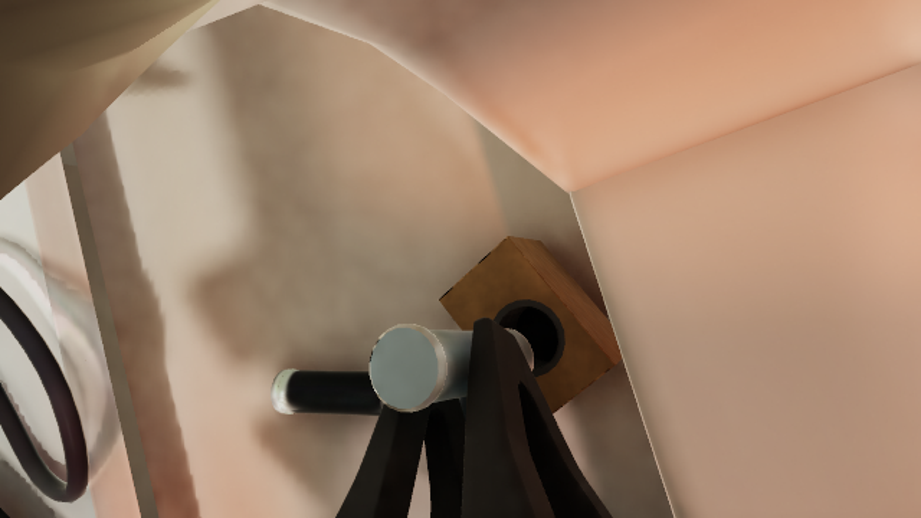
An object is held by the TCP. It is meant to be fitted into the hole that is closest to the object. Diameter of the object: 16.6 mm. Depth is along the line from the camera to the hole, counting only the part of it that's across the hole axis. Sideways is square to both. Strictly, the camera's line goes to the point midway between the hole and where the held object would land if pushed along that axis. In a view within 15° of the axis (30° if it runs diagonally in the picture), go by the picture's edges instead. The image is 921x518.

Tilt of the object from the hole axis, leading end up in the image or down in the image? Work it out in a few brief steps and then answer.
Leading end at (505,359)
50 mm back along its center line: (404,367)
If it were straight, that would be at (421,398)
The difference has a component of 35.1 px up in the image
At about 5.34 px/mm, that's 35.1 / 5.34 = 6.6 mm
Its rear end leans asin(6.6 / 50) = 8° that way, so its leading end points down in the image
Answer: down

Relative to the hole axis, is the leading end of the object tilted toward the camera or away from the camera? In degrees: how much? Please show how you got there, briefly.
Leading end at (505,359)
50 mm back along its center line: (404,367)
If it were straight, that would be at (421,398)
The difference has a component of 6.1 px away from the camera
At about 4.67 px/mm, that's 6.1 / 4.67 = 1.3 mm
Its rear end leans asin(1.3 / 50) = 1° that way, so its leading end points toward the camera
Answer: toward, 1°

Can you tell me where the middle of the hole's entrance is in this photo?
(526,338)

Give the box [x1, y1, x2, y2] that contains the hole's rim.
[496, 306, 557, 370]

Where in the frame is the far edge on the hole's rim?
(498,350)

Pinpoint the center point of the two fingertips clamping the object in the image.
(459,337)

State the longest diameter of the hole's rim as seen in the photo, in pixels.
65 px

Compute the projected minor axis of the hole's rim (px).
61 px

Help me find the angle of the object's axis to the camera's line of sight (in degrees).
23°

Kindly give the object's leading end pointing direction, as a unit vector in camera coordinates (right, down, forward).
[0.45, 0.12, 0.88]

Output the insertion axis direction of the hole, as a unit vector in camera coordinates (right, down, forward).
[0.38, 0.01, 0.92]

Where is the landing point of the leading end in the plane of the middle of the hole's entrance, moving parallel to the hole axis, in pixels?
(528,348)
